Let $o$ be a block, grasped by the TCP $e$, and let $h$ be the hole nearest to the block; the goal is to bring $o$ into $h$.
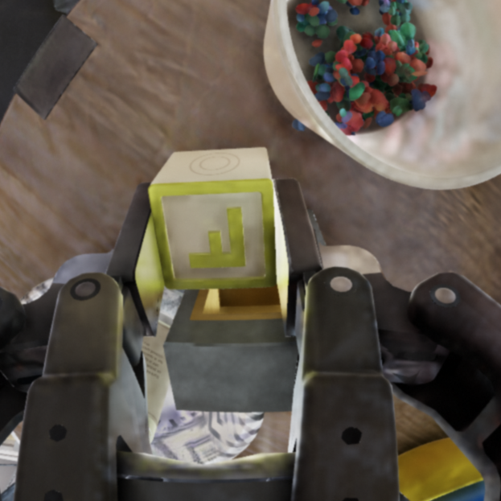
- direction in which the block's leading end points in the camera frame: [0.07, 0.96, 0.28]

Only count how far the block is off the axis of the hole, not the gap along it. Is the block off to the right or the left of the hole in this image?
The left

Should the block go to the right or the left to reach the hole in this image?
The right
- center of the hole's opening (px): (257,285)
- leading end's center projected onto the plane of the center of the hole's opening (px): (226,292)

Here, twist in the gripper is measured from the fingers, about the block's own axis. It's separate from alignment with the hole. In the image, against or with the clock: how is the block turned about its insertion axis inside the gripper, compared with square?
with the clock

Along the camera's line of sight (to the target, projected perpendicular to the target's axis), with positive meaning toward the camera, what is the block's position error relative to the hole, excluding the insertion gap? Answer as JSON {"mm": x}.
{"mm": 3}

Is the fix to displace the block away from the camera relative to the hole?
Yes

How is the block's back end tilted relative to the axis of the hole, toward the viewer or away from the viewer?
toward
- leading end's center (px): (223,258)

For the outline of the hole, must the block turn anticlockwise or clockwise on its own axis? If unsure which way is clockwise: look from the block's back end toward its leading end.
clockwise

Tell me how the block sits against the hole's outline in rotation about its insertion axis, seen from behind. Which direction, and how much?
Counterclockwise, 1.7 degrees

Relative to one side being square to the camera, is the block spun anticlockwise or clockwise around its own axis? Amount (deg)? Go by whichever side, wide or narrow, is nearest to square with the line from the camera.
5.9 degrees clockwise
